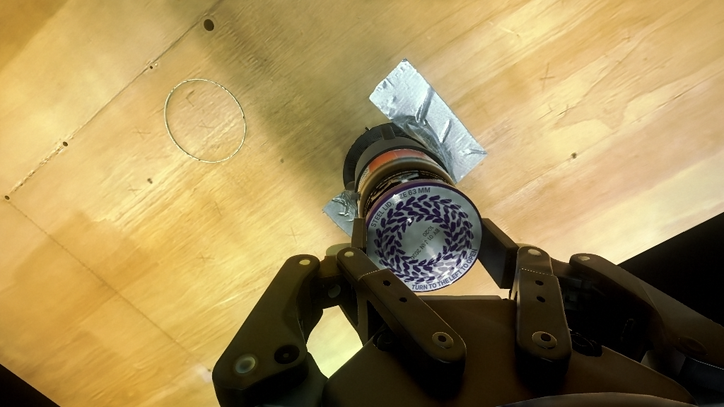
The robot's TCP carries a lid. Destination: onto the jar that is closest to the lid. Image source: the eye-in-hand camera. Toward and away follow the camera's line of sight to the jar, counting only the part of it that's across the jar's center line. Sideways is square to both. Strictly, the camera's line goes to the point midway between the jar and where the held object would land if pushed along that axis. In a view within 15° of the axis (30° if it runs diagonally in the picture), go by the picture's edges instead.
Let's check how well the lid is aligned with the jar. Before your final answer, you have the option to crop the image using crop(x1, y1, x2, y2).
crop(340, 130, 510, 300)
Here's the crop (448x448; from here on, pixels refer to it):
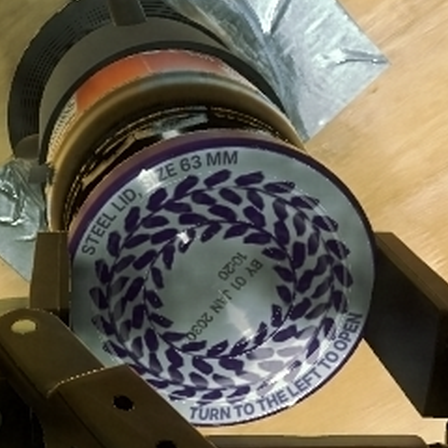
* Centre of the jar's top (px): (199, 251)
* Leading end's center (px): (211, 274)
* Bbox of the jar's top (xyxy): [67, 123, 332, 366]
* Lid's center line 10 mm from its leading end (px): (221, 294)
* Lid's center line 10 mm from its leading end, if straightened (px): (220, 294)
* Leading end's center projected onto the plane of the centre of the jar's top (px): (206, 264)
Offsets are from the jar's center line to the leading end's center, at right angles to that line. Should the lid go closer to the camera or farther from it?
Closer
